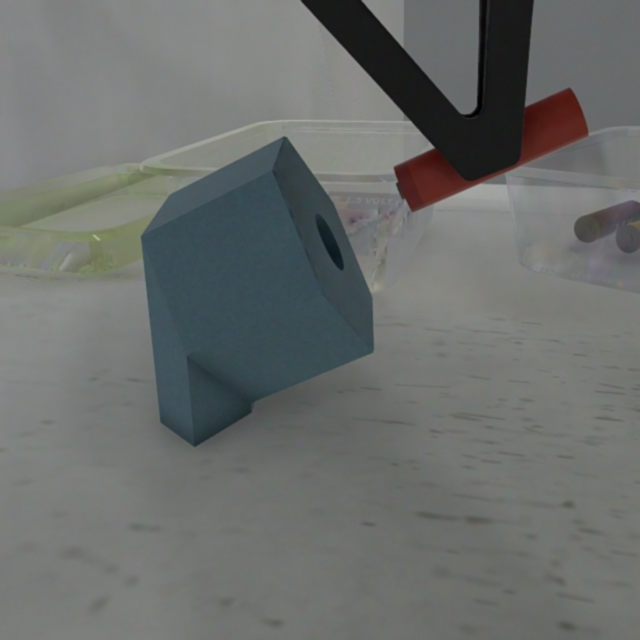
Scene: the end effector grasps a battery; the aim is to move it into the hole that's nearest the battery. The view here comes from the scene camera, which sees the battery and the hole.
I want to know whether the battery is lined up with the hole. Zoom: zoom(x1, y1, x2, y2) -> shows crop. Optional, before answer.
zoom(250, 10, 640, 400)
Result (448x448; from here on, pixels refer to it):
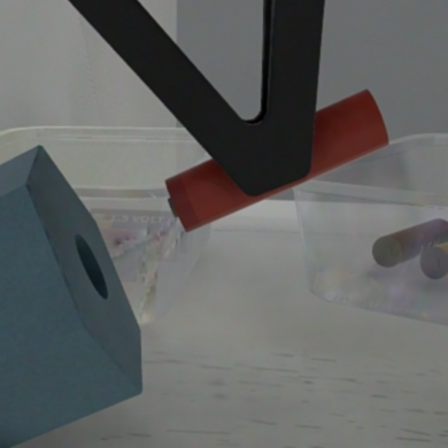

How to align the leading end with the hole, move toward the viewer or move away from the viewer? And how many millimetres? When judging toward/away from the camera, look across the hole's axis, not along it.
2.1 mm toward

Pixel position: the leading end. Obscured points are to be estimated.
(171, 208)

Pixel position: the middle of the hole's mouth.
(91, 266)

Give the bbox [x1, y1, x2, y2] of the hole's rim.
[74, 233, 107, 299]

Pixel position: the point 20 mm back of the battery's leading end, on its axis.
(251, 172)

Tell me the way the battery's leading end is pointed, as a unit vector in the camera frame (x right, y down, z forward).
[-0.90, 0.37, 0.24]

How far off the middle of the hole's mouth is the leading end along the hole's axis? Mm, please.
22.8 mm

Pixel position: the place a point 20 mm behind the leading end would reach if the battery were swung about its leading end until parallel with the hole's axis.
(251, 171)

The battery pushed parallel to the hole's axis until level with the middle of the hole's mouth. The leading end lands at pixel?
(85, 248)

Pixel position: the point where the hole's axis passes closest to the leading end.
(178, 226)
